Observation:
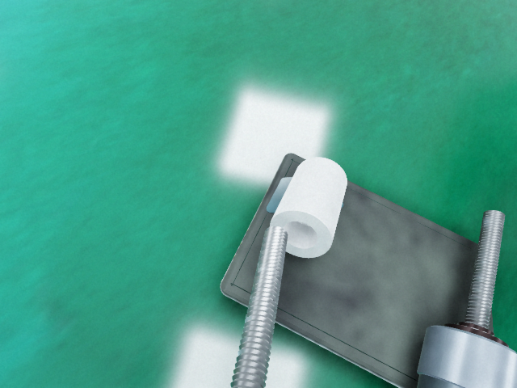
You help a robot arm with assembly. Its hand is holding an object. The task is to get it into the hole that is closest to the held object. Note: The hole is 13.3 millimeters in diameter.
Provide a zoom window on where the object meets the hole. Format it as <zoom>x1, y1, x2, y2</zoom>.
<zoom>190, 150, 360, 320</zoom>
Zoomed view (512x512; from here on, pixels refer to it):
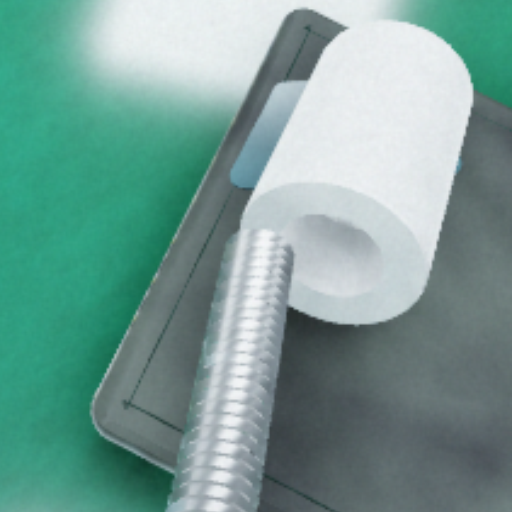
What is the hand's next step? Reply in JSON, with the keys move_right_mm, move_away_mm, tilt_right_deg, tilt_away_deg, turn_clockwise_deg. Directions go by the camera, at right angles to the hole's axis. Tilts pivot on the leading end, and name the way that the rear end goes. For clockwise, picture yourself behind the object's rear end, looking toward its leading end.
{"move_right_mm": 7.7, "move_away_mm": 4.9, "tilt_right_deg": -10, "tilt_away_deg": 1, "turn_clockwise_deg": 0}
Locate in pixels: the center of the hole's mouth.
[329, 256]
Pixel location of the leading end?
[259, 254]
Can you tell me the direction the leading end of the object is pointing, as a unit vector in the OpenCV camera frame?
[0.18, -0.63, 0.75]
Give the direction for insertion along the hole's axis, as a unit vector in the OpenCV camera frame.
[0.35, -0.58, 0.74]
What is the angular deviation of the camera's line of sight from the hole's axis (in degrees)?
46.1°
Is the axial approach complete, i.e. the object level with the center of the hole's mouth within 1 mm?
no
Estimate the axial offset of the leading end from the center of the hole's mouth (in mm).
8.7 mm
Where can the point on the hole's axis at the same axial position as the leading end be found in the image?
[310, 307]
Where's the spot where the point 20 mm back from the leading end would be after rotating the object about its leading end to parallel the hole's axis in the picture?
[196, 393]
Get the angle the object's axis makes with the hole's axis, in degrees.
10.3°
